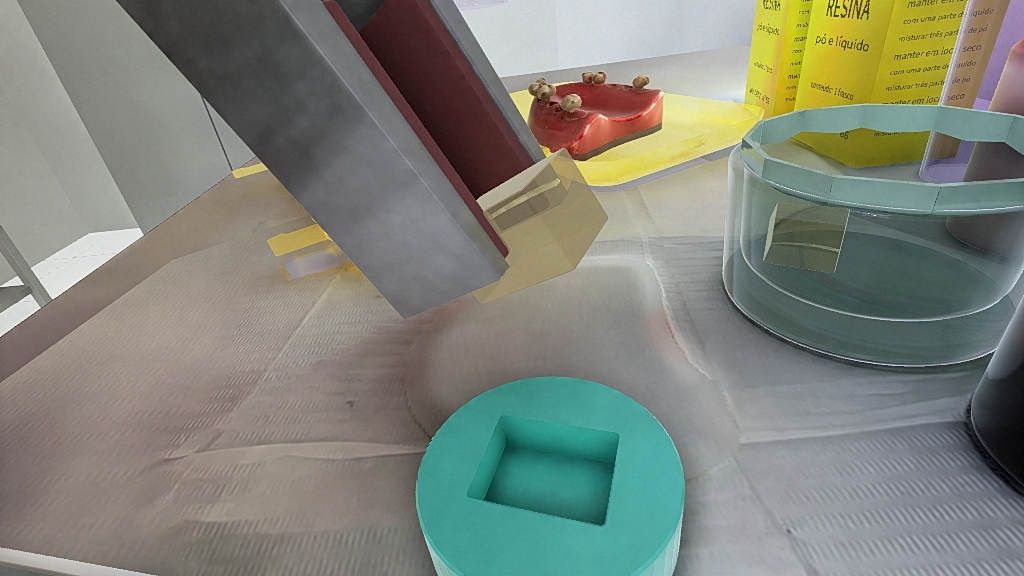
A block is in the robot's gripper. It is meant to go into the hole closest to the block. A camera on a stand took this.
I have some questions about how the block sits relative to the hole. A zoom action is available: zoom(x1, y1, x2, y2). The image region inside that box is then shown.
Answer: zoom(320, 96, 800, 576)
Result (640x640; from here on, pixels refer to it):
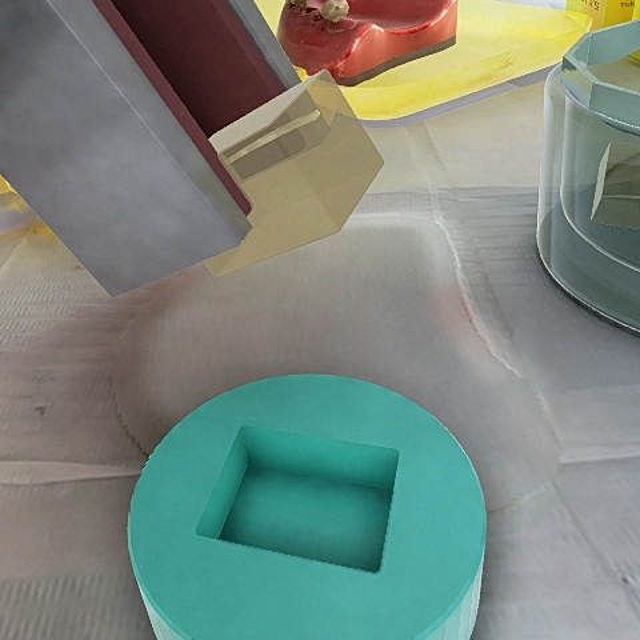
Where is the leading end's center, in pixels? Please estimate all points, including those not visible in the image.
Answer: (299, 222)
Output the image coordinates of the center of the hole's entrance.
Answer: (301, 490)
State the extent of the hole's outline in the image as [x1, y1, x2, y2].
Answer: [193, 425, 400, 574]
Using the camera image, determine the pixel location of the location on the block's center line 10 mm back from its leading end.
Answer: (255, 157)
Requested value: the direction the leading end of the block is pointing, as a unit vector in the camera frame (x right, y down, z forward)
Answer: [0.56, 0.78, 0.28]
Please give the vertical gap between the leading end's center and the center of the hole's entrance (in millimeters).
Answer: 30.5
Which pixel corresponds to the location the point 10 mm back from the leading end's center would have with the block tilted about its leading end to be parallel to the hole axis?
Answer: (293, 148)
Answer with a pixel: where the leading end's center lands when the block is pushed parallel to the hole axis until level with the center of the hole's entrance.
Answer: (315, 400)
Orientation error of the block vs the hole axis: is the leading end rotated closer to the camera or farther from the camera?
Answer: closer
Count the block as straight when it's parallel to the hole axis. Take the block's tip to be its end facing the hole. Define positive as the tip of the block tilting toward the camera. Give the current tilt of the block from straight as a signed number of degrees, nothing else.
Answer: 11
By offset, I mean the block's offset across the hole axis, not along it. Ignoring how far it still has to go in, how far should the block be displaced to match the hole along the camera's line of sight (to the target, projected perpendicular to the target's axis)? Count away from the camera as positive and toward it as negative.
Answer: -16.2 mm
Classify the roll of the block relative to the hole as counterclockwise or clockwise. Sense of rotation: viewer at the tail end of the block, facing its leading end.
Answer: clockwise
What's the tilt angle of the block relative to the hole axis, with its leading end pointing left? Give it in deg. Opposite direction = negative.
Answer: -28
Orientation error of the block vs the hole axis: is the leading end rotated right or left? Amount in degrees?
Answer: 28° right
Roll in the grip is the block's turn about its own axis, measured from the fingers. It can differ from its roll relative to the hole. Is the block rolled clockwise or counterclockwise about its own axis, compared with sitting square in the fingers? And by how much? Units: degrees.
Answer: 1° clockwise
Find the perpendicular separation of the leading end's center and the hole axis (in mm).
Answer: 16.5
